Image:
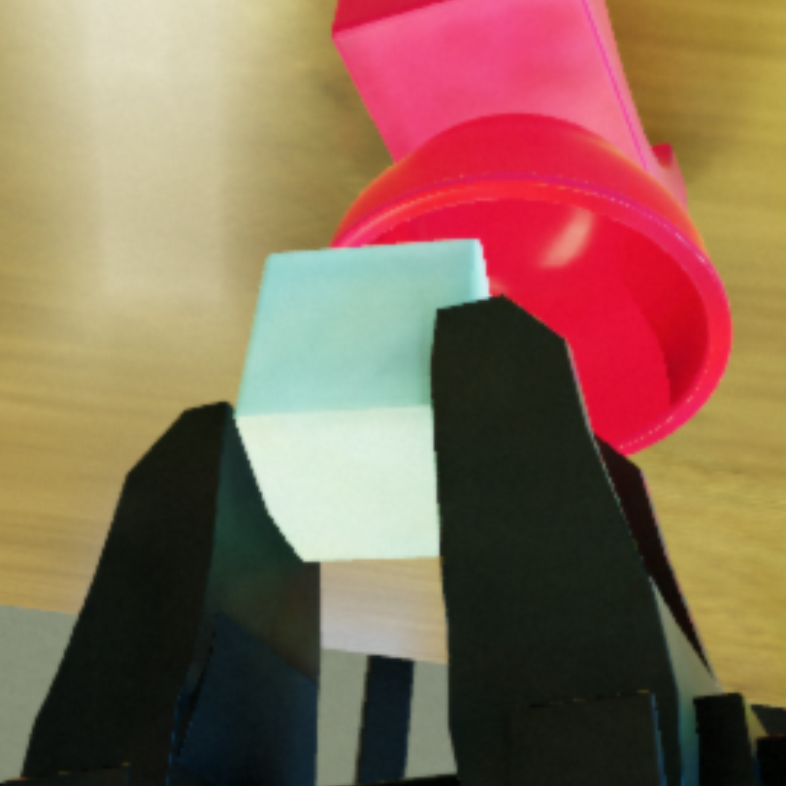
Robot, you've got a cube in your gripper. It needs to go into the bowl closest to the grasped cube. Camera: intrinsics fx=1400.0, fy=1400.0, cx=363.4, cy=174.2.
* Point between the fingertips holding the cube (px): [372, 415]
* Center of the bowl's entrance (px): [514, 343]

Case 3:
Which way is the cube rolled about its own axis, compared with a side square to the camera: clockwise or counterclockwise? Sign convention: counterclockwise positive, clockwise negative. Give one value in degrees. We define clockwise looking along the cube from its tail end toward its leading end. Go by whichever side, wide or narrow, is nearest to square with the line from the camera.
+14
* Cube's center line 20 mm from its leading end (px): [375, 464]

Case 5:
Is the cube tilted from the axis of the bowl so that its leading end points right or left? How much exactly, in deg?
Left, 1°
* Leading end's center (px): [390, 320]

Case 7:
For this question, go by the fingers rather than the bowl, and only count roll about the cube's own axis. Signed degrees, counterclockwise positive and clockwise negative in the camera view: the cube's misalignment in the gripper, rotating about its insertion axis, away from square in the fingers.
-12°

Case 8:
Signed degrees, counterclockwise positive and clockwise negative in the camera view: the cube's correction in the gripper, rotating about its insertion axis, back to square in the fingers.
12°

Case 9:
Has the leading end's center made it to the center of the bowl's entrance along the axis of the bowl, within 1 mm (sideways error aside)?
Yes

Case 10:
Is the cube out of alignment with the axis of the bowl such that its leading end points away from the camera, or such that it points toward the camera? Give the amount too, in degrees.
Away, 1°
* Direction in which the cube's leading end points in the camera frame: [0.09, -0.64, 0.76]
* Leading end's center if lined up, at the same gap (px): [514, 347]

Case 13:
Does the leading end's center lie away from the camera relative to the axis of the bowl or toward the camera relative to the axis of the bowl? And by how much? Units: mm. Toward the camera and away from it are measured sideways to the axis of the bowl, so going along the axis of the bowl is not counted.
Toward, 2.7 mm

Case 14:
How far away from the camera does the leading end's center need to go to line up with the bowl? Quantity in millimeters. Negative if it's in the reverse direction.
+2.7
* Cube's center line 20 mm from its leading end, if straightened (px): [372, 465]
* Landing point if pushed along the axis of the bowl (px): [390, 316]
